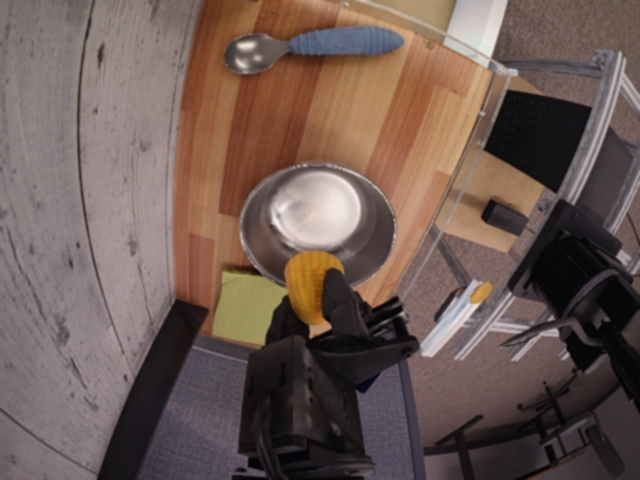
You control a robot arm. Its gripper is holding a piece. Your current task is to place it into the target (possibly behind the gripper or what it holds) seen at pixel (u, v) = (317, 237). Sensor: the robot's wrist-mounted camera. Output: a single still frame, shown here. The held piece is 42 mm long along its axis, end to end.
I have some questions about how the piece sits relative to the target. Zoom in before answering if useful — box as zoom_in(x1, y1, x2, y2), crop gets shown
zoom_in(190, 110, 440, 360)
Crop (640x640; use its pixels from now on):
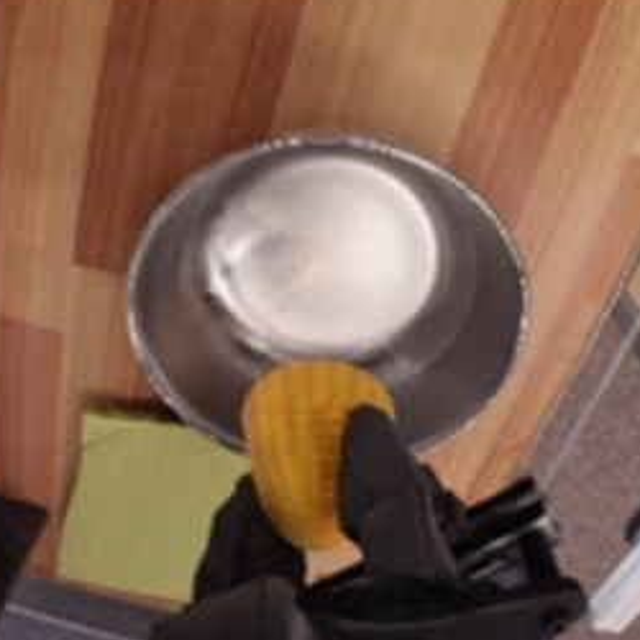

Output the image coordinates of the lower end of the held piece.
x=318, y=420

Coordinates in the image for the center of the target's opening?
x=327, y=327

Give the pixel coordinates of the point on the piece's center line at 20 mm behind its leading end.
x=318, y=474

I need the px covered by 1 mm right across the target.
3.4

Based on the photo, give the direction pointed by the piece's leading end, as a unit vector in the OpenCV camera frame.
[-0.02, -0.57, 0.82]

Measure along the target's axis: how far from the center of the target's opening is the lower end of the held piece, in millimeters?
27.9 mm

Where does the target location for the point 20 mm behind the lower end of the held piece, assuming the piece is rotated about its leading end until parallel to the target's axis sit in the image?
x=316, y=471

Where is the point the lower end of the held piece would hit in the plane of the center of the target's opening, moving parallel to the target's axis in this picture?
x=320, y=363

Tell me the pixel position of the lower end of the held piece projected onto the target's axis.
x=326, y=383

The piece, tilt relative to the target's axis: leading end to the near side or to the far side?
Near side

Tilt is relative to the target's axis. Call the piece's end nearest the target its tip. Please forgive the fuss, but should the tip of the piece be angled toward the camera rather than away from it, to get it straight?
No

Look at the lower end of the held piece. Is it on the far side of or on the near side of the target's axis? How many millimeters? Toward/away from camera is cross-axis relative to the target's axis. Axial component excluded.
Far side, 12.5 mm

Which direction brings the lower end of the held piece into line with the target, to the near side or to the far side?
Near side
